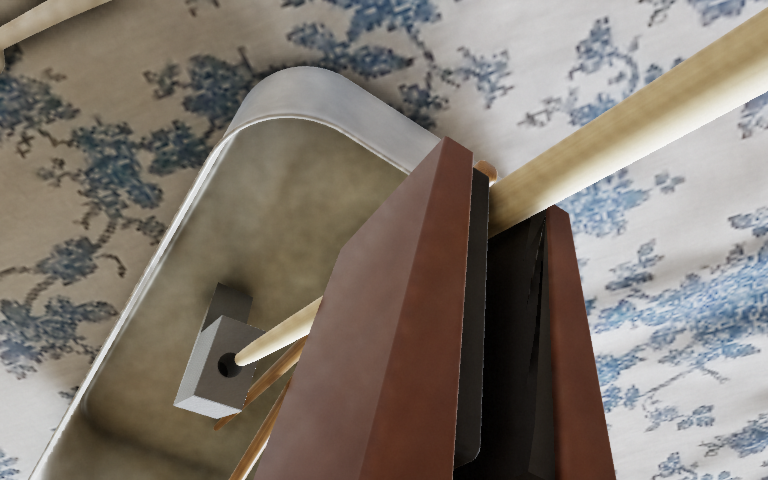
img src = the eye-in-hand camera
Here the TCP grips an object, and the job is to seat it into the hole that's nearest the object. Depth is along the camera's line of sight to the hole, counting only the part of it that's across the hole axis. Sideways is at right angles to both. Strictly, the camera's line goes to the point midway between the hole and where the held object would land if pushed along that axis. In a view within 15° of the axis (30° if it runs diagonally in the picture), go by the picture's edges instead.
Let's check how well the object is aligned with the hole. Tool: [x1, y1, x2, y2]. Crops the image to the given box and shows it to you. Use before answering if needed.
[160, 320, 270, 430]
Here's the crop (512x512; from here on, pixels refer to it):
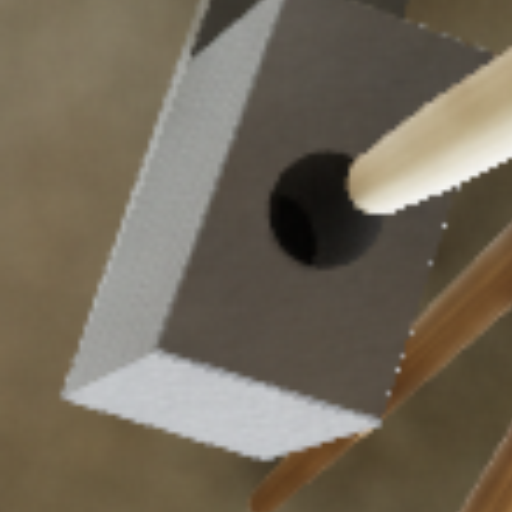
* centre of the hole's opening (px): [327, 209]
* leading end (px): [374, 185]
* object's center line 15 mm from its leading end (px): [444, 143]
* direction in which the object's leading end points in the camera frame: [-0.47, 0.33, 0.82]
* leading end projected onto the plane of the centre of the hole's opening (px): [286, 233]

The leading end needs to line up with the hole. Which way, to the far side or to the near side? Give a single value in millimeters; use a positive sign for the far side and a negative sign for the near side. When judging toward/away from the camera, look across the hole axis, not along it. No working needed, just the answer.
+3.2
